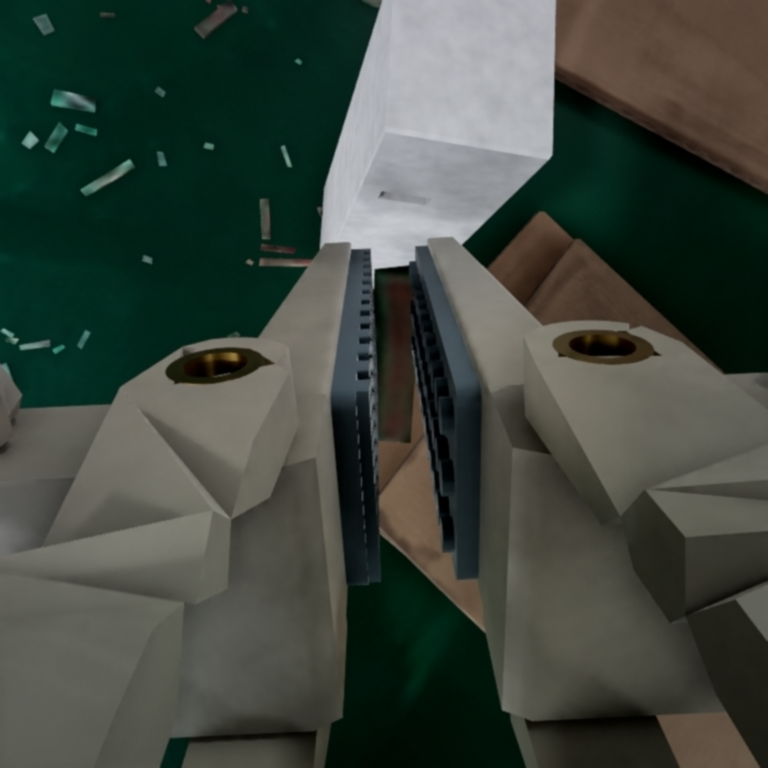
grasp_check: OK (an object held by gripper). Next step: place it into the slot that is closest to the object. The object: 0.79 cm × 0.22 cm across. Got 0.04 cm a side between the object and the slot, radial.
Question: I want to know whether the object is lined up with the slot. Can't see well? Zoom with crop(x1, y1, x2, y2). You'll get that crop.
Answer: crop(270, 150, 630, 510)
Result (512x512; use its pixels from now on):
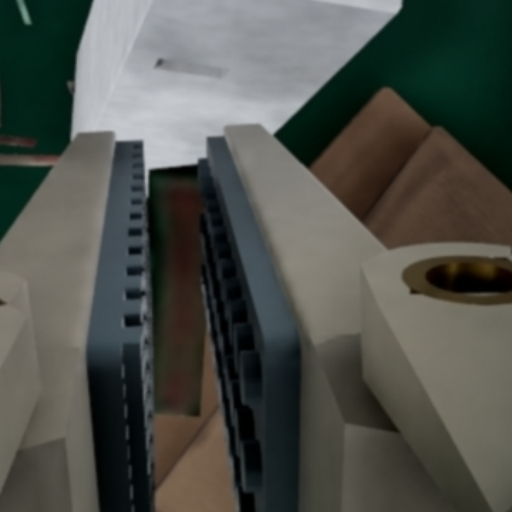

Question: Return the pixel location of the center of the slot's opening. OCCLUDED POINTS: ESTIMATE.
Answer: (191, 68)

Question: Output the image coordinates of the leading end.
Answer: (182, 161)

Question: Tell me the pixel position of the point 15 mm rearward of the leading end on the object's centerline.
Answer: (175, 289)

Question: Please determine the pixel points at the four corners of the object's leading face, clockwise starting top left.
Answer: (148, 157), (216, 161), (215, 165), (149, 161)

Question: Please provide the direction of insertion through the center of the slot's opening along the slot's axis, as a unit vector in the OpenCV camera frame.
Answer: [0.06, -0.99, 0.13]

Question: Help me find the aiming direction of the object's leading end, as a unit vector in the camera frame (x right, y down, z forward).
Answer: [0.05, -1.00, 0.03]

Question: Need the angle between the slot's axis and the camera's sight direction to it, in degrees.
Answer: 66

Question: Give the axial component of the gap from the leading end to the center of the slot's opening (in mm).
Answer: 11

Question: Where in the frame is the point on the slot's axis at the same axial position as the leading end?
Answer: (186, 161)

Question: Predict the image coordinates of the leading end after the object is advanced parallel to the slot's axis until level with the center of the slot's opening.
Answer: (187, 68)

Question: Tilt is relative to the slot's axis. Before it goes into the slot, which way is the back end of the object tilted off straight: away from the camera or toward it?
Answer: The back end is tilted 6° away from the camera.

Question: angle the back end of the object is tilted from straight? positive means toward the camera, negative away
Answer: -6°

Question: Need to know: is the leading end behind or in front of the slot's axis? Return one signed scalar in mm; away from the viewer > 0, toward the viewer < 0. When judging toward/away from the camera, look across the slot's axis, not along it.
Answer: 0

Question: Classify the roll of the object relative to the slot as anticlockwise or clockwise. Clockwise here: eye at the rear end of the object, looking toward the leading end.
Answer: anticlockwise

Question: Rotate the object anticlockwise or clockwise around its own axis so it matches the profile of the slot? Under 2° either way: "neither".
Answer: clockwise

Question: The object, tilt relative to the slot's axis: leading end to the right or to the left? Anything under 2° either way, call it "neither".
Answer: neither

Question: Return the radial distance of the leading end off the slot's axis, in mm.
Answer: 0
